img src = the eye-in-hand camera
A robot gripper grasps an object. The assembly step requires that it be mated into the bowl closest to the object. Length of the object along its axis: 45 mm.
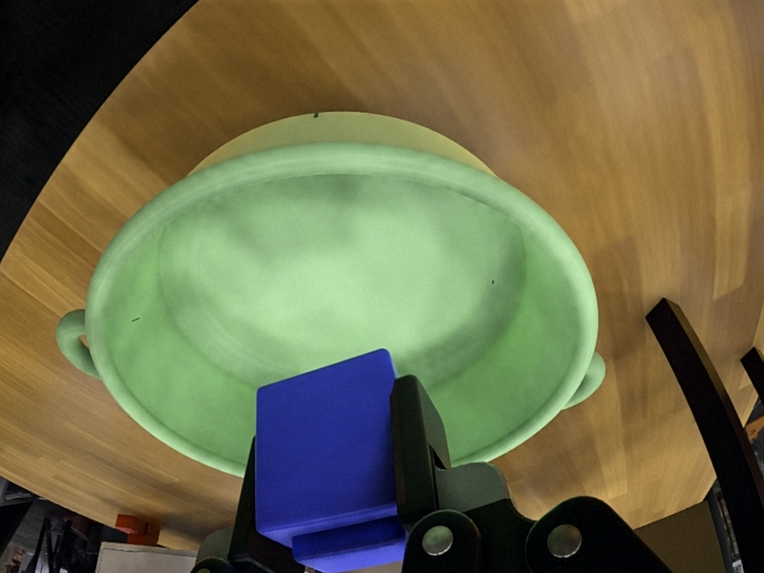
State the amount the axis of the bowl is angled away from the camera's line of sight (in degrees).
57.5°

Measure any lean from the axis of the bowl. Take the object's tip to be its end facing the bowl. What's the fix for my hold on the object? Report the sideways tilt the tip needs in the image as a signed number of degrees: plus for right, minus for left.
6.5°

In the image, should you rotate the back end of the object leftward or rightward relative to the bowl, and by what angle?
Leftward, 6.5°

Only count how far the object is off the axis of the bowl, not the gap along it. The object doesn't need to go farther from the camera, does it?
Yes, it does.

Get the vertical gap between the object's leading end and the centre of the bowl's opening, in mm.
4.4 mm

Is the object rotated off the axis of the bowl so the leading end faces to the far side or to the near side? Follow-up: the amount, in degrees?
Far side, 1.5°

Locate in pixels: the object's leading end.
(339, 397)

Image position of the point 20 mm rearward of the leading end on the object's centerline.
(348, 462)

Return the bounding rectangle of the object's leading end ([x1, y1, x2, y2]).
[253, 342, 414, 438]

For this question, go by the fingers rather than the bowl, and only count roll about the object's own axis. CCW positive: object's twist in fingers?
-8.7°

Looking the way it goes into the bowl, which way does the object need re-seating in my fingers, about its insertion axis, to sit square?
Counterclockwise

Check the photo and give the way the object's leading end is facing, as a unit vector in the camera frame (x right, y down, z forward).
[-0.09, -0.72, 0.68]

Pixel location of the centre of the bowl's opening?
(340, 402)

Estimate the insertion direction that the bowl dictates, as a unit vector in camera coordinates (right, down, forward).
[0.03, -0.75, 0.67]

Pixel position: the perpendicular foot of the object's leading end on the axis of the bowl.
(340, 415)

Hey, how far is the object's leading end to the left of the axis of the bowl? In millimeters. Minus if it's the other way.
0.3

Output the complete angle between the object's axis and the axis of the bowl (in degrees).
6.7°
